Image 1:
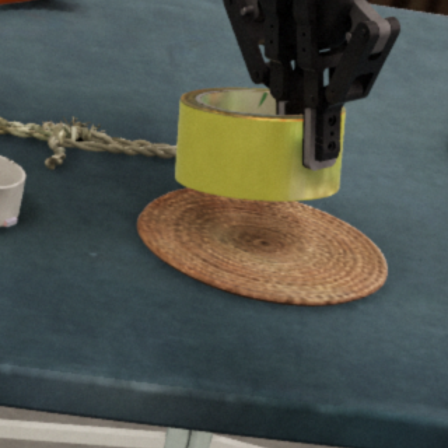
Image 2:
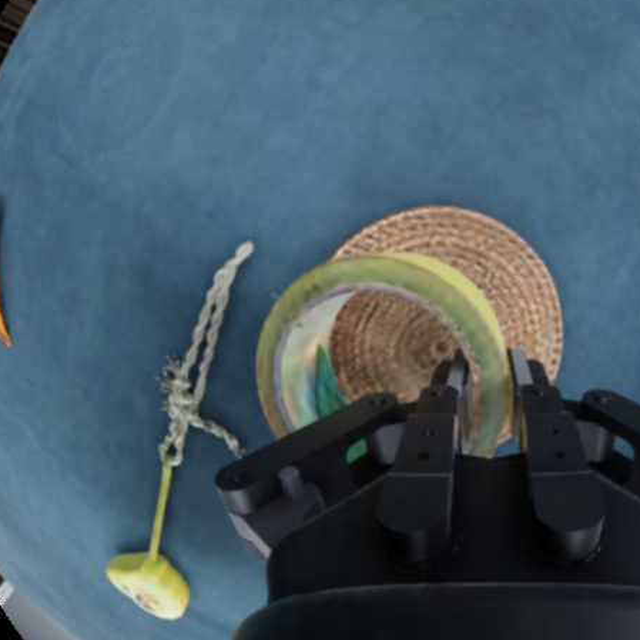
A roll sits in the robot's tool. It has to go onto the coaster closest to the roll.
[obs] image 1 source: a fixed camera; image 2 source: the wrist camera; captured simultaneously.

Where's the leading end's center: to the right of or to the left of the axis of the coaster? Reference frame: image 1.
Left
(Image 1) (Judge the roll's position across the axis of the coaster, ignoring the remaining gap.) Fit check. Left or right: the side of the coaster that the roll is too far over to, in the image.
Left
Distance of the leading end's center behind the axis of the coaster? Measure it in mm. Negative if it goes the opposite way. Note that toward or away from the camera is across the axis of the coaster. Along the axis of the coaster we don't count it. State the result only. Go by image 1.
16.5
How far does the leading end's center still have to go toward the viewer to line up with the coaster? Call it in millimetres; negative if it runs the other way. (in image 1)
16.5
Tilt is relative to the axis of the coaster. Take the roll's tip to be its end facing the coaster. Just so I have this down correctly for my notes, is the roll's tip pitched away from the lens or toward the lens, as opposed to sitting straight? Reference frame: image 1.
Toward
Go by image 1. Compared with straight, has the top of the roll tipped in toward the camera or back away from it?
It has tipped 10 degrees back away from the camera.
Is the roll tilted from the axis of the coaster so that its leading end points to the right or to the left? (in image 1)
Right
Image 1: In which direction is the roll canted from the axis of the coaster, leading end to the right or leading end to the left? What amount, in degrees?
Right, 9°
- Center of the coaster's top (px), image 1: [262, 240]
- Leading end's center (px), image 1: [256, 182]
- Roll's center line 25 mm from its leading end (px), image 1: [259, 142]
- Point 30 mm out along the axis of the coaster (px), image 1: [273, 196]
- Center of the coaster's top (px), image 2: [435, 346]
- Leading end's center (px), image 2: [400, 357]
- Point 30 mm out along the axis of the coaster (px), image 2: [441, 362]
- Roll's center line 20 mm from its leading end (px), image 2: [390, 370]
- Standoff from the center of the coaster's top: 29.6 mm
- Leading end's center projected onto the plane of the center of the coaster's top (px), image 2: [400, 342]
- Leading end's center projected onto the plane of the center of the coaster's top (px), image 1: [246, 226]
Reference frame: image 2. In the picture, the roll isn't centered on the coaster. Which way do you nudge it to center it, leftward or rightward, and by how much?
Rightward, 19.2 mm
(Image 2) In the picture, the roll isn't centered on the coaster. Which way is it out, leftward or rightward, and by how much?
Leftward, 19.2 mm
